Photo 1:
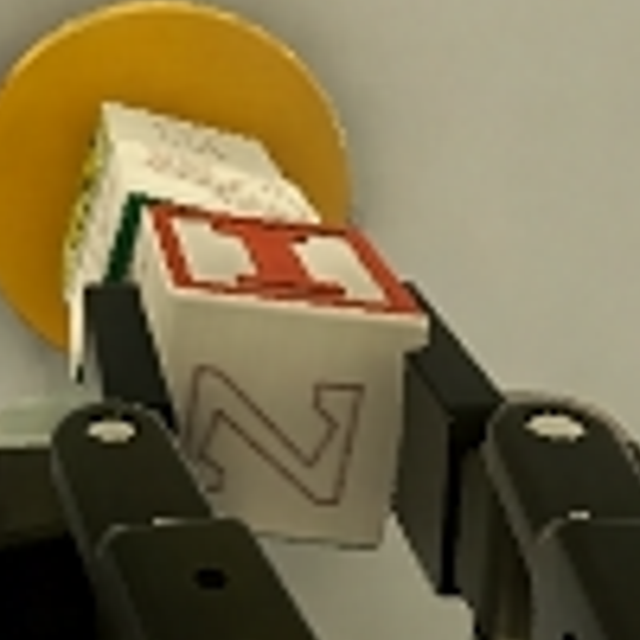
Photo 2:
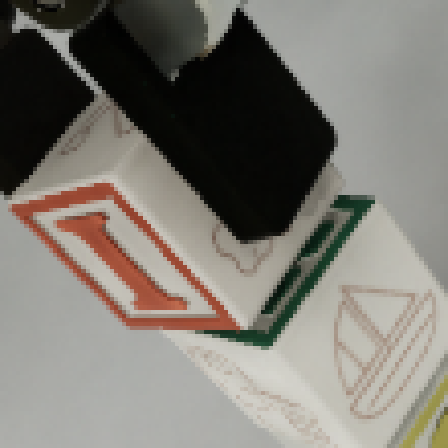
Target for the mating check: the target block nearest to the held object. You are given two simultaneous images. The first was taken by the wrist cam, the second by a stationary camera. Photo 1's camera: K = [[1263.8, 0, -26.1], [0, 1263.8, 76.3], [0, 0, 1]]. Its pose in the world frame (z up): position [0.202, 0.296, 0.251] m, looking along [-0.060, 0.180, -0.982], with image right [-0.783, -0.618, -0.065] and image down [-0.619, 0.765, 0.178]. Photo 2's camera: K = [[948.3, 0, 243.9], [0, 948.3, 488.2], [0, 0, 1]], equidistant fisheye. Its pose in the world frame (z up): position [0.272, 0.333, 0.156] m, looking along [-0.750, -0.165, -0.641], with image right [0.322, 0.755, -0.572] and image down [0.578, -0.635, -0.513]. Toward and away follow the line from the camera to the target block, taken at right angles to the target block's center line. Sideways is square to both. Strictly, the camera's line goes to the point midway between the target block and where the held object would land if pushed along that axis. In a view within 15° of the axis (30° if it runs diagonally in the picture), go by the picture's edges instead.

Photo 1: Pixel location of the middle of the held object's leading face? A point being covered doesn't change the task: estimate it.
(233, 317)

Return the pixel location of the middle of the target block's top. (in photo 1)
(202, 314)

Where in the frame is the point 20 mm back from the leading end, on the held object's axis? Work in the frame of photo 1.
(261, 384)

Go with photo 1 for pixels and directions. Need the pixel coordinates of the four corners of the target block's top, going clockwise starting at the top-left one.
(126, 185), (340, 241), (276, 439), (69, 384)

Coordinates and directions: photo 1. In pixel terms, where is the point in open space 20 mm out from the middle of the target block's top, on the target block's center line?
(220, 372)

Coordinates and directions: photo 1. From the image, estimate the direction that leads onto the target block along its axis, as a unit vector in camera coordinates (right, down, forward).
[0.07, -0.18, 0.98]

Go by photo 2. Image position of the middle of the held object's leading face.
(236, 258)

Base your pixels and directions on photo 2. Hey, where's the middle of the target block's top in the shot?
(261, 260)

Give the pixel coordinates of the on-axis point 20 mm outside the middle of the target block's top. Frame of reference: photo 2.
(181, 171)

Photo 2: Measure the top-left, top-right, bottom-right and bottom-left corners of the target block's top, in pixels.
(255, 187), (382, 193), (268, 353), (151, 324)

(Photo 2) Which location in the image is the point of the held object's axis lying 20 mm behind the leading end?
(156, 167)

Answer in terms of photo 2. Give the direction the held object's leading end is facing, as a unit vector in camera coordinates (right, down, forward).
[0.58, 0.56, 0.60]

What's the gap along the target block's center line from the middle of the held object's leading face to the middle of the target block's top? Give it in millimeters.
1.3 mm

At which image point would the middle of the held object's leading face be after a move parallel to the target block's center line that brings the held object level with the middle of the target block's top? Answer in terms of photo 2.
(240, 264)

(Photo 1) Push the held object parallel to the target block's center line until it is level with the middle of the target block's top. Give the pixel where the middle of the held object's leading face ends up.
(232, 314)

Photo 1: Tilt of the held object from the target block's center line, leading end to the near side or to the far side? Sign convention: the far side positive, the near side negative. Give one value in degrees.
-3.4

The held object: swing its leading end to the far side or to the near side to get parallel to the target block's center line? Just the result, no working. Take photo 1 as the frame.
Far side

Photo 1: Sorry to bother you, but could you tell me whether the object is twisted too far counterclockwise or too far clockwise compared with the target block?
Counterclockwise

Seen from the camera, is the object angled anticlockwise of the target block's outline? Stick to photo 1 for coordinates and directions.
Yes

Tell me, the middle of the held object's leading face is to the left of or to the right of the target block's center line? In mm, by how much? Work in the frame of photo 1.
4.0 mm right

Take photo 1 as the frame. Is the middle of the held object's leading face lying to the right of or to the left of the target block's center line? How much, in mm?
4.0 mm right

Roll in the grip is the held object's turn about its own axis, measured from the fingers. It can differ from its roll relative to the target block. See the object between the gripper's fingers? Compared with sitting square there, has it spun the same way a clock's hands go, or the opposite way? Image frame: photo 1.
It has spun the same way as a clock's hands, by 7.9°.

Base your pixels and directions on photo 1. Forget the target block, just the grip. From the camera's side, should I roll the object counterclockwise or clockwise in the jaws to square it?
counterclockwise
